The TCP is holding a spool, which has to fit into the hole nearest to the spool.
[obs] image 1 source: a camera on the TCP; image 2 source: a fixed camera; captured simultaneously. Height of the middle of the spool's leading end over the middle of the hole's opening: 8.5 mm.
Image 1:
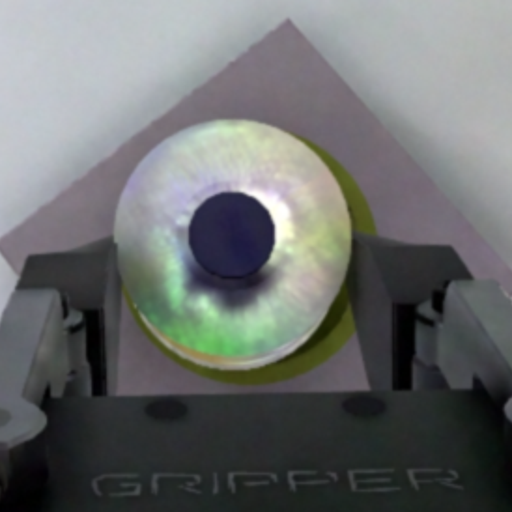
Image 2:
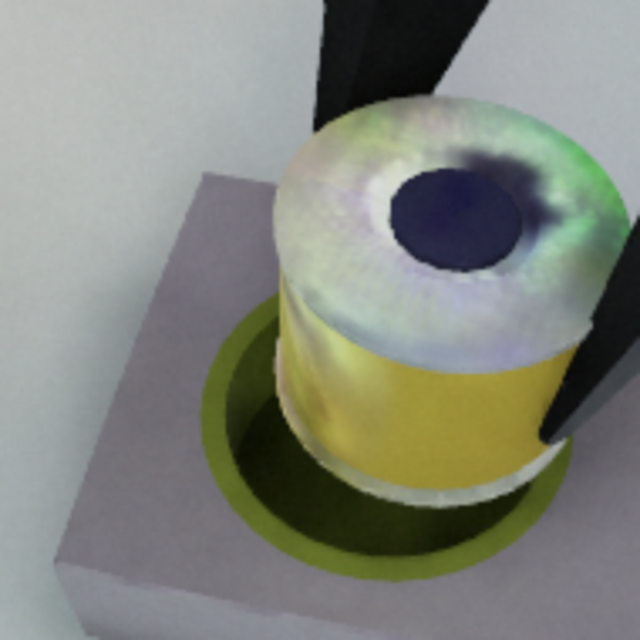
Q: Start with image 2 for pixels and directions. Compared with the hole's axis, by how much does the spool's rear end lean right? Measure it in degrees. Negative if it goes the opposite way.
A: 1
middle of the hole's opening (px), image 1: [247, 250]
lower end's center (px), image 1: [231, 261]
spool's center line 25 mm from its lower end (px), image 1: [231, 238]
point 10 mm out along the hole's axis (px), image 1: [248, 240]
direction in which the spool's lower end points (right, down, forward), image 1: [0.07, 0.31, 0.95]
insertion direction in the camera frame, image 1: [0.06, 0.33, 0.94]
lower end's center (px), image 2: [429, 372]
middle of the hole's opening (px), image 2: [388, 409]
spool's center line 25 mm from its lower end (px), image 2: [452, 236]
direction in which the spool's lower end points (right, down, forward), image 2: [-0.14, 0.60, 0.79]
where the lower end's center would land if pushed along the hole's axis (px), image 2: [424, 410]
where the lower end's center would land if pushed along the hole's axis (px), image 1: [231, 270]
